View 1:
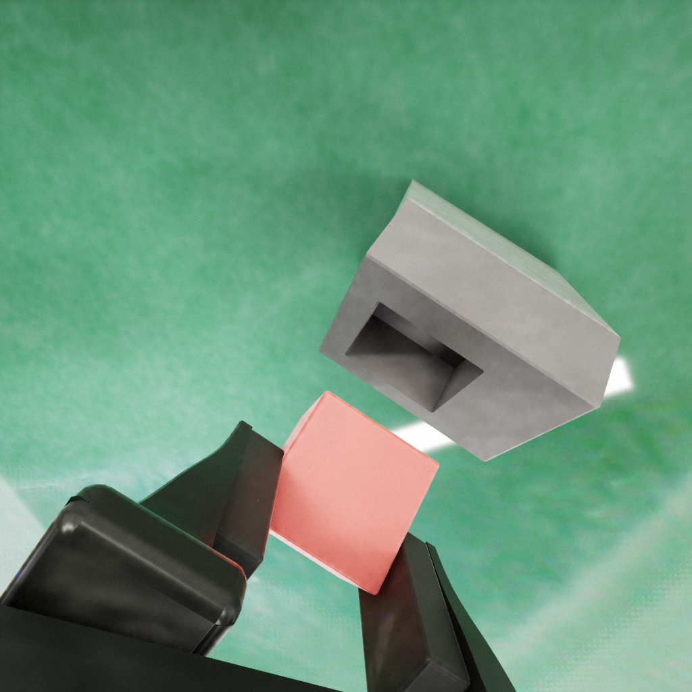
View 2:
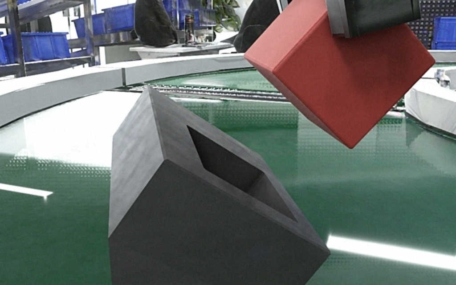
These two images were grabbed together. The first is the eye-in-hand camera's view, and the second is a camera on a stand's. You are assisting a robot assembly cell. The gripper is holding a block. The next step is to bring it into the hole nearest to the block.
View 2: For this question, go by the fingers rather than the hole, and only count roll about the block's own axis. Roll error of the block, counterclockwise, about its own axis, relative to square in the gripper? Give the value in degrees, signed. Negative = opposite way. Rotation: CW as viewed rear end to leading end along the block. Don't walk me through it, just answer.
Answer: 7
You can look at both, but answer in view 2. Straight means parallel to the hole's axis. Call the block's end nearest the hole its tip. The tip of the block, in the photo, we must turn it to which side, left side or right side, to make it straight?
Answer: right
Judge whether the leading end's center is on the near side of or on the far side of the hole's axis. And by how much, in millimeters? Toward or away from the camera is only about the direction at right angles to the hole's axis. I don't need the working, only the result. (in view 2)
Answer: Far side, 0.4 mm
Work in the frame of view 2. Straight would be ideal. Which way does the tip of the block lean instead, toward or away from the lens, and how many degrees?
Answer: Toward the lens, 5°
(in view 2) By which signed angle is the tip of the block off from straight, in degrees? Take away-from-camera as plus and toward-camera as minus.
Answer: -5°
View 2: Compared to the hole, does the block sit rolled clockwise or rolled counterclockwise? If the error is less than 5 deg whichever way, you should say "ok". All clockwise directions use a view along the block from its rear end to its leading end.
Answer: ok
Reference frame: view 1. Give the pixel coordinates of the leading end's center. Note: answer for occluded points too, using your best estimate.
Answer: (365, 436)
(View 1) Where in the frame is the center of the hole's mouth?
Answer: (407, 362)
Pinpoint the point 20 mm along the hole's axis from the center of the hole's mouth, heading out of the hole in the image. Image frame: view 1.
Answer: (378, 410)
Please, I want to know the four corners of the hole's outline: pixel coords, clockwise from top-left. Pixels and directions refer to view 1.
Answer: (377, 300), (485, 371), (432, 413), (344, 354)
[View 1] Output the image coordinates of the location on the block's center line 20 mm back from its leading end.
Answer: (329, 498)
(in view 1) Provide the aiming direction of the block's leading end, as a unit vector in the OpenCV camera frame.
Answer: [0.49, -0.78, 0.39]
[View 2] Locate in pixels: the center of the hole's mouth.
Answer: (239, 170)
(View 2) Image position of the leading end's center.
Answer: (292, 99)
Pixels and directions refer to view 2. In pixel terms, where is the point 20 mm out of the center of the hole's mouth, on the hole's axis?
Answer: (275, 122)
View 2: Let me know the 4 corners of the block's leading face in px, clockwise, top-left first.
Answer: (241, 55), (271, 72), (352, 151), (308, 119)
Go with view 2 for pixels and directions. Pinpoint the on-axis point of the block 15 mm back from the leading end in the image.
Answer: (325, 64)
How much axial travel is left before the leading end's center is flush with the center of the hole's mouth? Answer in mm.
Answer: 29.1 mm
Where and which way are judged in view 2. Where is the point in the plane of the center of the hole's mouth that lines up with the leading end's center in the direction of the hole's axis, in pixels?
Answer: (239, 170)
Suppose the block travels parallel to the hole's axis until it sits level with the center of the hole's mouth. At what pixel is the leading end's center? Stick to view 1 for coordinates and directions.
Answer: (408, 363)
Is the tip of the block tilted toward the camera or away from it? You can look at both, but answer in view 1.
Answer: toward
